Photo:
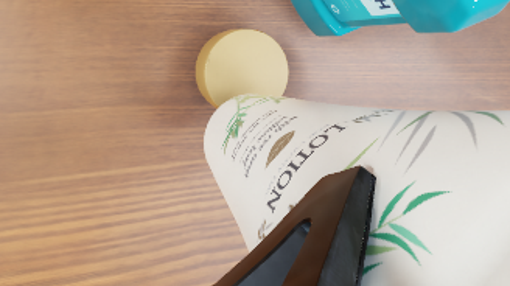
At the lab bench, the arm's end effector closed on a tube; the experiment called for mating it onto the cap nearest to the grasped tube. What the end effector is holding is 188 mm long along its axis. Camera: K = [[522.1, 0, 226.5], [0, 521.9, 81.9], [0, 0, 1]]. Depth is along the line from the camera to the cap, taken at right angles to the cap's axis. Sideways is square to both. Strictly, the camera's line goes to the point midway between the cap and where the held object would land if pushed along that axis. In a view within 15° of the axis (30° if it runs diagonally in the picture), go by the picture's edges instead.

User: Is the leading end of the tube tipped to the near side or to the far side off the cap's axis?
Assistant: far side
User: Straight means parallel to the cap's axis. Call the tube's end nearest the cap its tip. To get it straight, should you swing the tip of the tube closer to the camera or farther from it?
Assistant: closer
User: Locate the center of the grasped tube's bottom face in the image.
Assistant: (251, 141)
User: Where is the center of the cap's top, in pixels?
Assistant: (247, 73)
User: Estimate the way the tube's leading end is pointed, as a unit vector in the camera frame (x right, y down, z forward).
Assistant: [-0.16, -0.02, 0.99]
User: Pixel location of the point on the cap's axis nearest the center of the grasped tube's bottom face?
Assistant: (256, 75)
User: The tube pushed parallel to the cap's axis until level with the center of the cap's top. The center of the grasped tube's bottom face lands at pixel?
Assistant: (242, 136)
